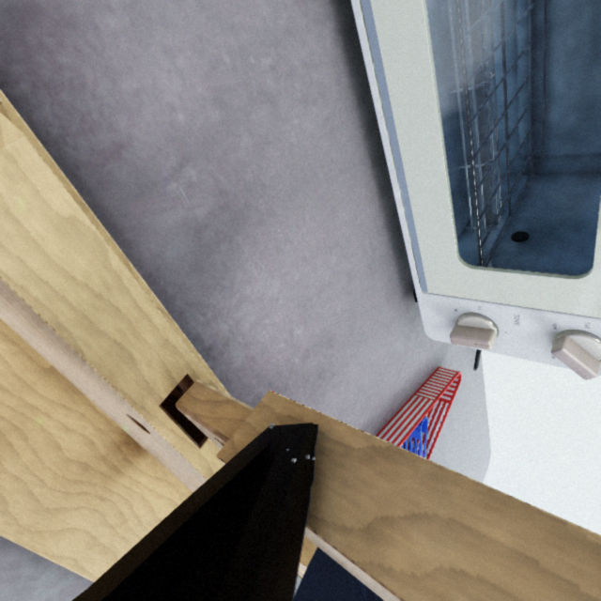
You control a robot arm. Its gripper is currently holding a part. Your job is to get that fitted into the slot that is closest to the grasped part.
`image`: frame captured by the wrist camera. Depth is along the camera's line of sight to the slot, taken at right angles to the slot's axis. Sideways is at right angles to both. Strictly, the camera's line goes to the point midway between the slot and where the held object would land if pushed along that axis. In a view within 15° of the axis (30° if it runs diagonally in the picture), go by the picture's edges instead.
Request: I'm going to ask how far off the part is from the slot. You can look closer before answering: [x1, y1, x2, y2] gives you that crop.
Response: [80, 190, 430, 540]
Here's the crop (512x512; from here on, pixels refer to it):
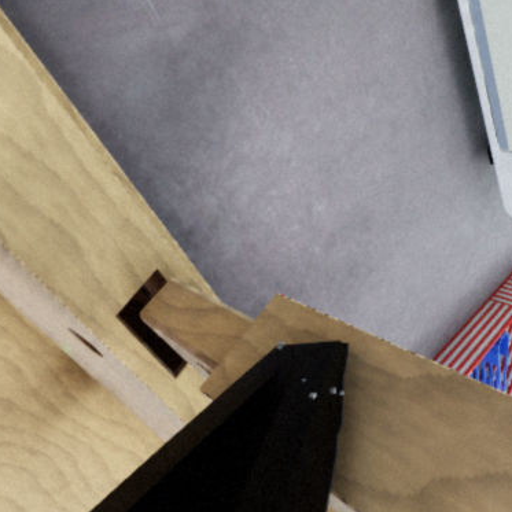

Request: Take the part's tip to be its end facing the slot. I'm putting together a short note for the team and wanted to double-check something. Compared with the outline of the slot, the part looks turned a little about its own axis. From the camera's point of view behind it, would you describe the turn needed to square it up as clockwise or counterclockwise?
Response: Clockwise

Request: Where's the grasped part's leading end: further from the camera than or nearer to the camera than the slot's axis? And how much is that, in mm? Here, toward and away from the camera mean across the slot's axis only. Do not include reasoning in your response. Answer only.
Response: further, 0.2 mm

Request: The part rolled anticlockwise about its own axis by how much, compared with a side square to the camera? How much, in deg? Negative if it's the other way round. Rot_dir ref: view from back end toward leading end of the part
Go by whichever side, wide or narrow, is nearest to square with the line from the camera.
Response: -10

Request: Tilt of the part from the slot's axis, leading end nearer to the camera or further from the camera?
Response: further

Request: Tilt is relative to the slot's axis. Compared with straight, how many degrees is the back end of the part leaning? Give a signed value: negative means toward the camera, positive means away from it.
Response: -12°

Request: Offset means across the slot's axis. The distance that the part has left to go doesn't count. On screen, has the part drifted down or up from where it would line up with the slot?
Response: Up

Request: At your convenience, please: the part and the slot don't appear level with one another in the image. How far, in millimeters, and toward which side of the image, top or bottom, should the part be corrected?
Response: Toward the bottom, 1.7 mm

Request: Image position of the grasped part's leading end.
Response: [186, 326]

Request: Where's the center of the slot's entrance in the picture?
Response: [166, 325]

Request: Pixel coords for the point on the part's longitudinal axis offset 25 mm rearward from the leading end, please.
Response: [253, 368]

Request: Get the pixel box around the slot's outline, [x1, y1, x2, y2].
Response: [117, 271, 208, 377]

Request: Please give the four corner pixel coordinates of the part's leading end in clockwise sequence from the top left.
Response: [171, 274], [232, 338], [201, 376], [135, 313]

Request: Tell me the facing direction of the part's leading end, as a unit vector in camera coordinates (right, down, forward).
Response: [-0.63, -0.09, 0.77]

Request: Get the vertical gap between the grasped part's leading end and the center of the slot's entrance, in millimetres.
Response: 5.2 mm

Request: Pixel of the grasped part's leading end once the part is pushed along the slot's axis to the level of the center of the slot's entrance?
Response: [171, 318]

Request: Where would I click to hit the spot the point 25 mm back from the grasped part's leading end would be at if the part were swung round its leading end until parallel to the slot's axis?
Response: [275, 370]

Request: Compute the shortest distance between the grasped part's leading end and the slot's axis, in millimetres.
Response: 1.7 mm

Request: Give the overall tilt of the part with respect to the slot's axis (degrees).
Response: 13°
